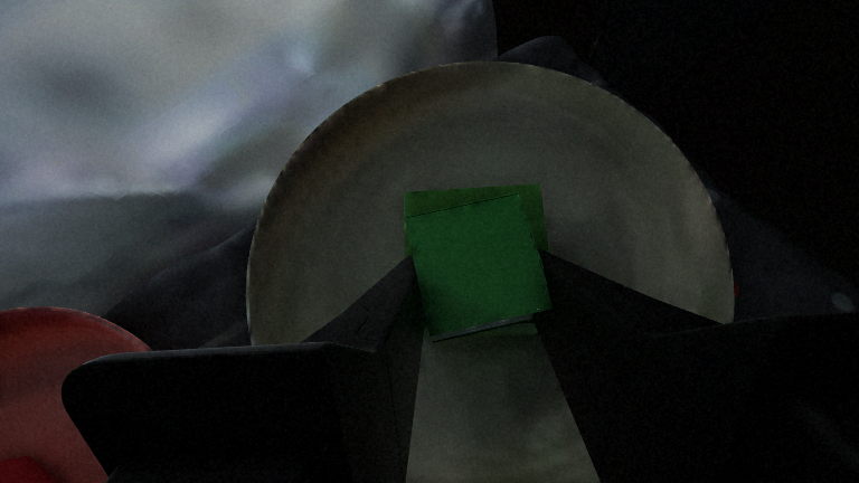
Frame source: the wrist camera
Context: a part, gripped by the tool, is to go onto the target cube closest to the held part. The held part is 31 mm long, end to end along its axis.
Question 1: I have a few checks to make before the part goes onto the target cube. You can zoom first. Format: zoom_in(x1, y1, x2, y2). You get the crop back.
zoom_in(280, 90, 660, 470)
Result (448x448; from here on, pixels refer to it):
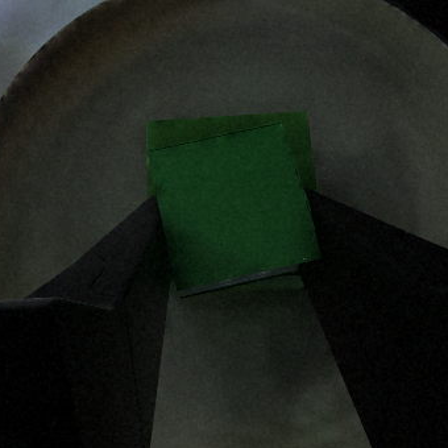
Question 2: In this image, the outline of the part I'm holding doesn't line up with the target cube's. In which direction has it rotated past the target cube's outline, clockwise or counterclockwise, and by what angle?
Counterclockwise, 11.1°.
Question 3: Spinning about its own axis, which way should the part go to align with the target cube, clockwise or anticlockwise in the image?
It should go clockwise.
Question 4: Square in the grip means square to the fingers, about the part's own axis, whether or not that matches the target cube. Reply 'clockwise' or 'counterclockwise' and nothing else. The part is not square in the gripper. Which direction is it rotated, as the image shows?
counterclockwise
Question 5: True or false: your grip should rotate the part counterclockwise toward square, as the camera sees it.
False
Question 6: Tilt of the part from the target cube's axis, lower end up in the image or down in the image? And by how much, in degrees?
Up, 0.7°
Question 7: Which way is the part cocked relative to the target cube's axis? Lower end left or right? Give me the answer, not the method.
Left
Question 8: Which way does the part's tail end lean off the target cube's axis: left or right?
Right
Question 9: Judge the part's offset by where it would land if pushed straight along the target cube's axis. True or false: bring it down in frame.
False
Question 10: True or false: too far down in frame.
True
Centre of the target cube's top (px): [230, 191]
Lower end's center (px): [223, 230]
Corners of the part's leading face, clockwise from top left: [156, 189], [262, 166], [294, 273], [180, 299]
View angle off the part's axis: 12.2°
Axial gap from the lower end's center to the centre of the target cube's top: 3.6 mm
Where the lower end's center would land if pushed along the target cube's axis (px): [223, 232]
